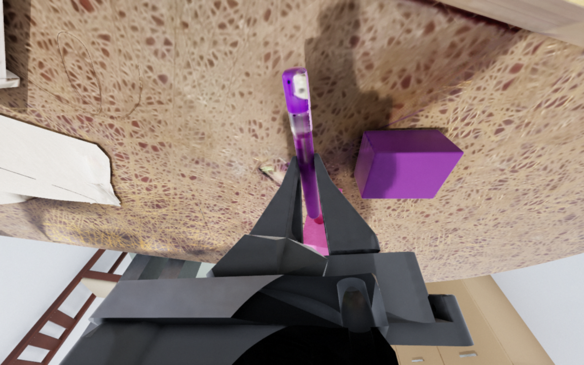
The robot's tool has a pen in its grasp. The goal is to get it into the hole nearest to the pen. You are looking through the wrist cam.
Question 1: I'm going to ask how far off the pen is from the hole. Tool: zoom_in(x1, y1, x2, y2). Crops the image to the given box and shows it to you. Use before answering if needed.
zoom_in(260, 170, 380, 290)
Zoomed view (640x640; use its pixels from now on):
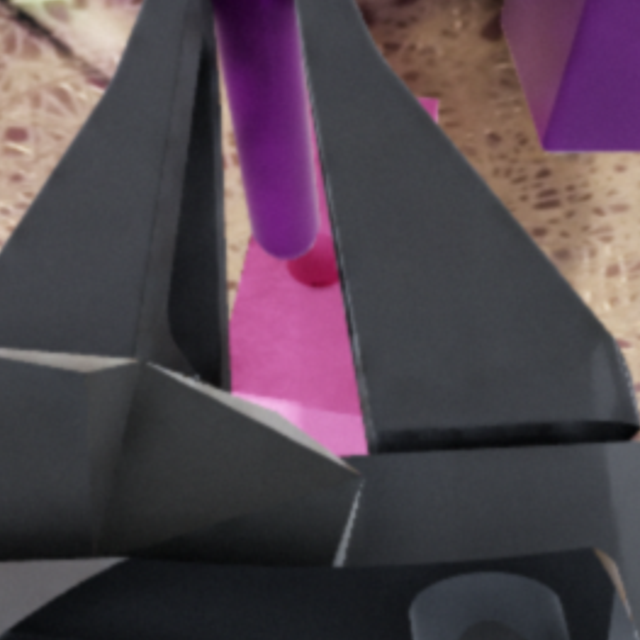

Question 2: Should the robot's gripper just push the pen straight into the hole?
No. Swing the pen's back end 3° away from the camera, pivoting on its leading end. Move the pen 5.9 mm right and 16.6 mm away from the camera. Then push it straight in.

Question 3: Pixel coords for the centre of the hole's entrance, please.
(318, 260)

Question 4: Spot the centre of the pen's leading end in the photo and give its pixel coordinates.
(286, 235)

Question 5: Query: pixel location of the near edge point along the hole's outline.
(322, 287)

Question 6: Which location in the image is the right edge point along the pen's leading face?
(317, 232)

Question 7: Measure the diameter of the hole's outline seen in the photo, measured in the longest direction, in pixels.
66 px

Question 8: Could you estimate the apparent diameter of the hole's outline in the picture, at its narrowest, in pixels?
53 px

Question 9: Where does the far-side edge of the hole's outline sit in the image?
(315, 234)

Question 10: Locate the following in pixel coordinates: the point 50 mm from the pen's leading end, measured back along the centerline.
(261, 53)

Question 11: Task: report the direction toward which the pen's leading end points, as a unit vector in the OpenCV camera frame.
[0.16, 0.70, 0.70]

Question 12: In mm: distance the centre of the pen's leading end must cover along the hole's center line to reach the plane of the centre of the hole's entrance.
31.0 mm

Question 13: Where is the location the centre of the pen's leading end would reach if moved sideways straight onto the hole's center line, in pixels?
(308, 168)

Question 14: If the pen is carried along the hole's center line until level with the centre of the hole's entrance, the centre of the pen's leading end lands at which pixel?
(298, 326)

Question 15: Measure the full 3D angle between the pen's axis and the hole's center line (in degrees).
3°
